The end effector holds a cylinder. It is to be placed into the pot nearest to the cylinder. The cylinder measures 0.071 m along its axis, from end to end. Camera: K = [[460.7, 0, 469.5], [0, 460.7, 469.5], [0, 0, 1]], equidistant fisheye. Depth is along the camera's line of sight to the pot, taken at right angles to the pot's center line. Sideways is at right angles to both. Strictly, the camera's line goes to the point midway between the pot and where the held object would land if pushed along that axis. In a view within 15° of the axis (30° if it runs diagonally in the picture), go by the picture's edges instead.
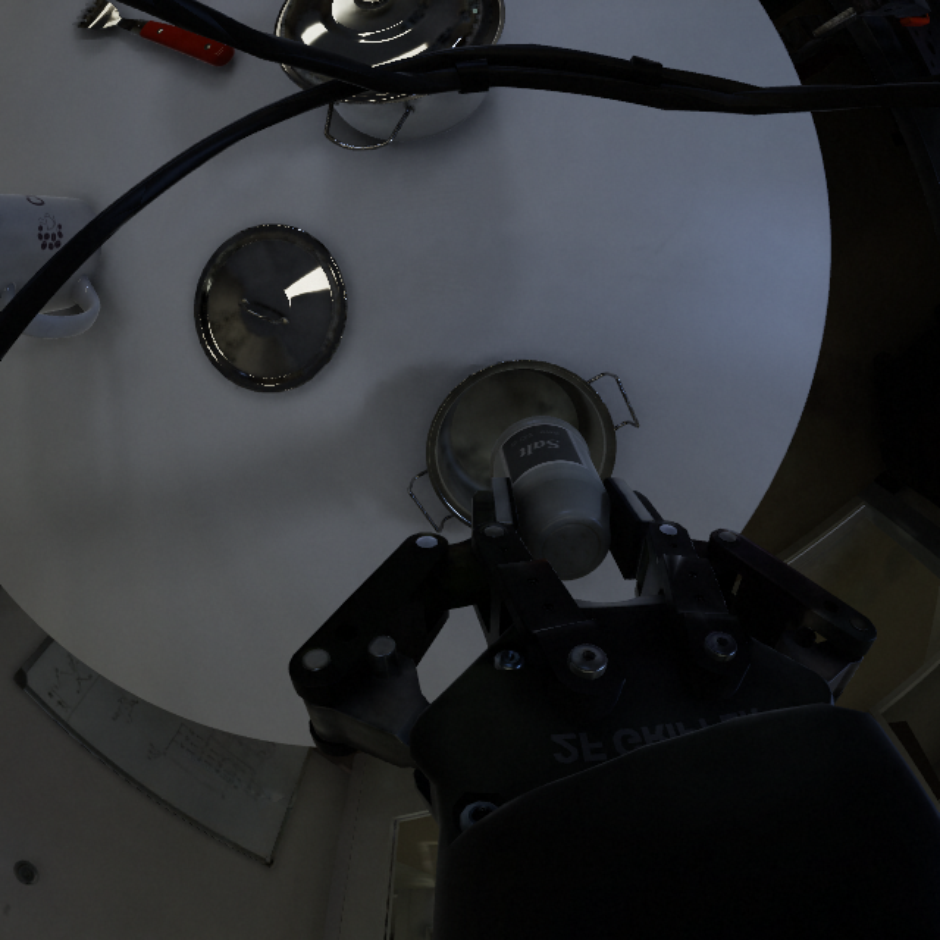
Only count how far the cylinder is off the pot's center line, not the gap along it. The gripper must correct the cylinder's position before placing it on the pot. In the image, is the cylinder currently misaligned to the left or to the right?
To the right
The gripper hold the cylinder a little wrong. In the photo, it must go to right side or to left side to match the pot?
Left side
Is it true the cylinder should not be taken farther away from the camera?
No
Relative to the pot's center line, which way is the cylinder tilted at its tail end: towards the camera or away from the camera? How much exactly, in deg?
0.1 degrees away
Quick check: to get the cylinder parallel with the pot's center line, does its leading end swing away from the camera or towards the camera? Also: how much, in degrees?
0.1 degrees away
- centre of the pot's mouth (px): (523, 456)
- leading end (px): (539, 463)
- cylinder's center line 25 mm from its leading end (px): (548, 487)
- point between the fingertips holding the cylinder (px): (554, 499)
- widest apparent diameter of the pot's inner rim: 183 px
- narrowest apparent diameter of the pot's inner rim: 170 px
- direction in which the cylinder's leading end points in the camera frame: [0.00, -0.39, 0.92]
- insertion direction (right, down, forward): [-0.01, -0.39, 0.92]
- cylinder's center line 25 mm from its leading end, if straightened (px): (548, 486)
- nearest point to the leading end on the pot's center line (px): (530, 478)
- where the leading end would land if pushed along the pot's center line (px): (531, 443)
